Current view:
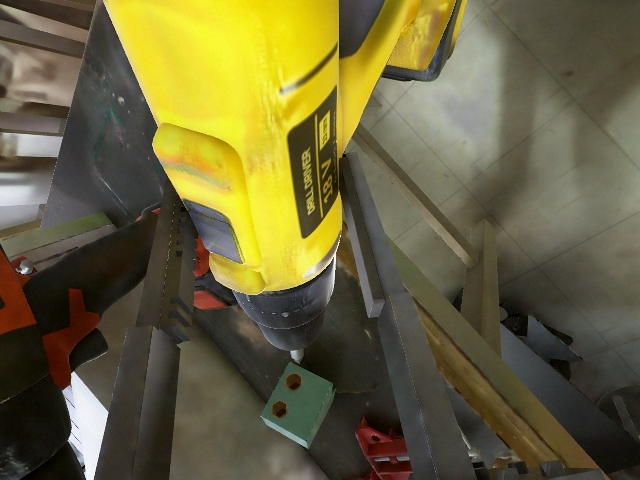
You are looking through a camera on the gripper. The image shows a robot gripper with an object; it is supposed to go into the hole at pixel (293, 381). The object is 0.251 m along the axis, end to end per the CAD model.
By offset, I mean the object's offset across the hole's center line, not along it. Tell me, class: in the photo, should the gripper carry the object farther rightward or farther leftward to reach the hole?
It should carry it farther leftward.
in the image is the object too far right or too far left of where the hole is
too far right
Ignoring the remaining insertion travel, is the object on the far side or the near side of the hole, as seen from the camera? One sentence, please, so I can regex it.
It is on the near side.
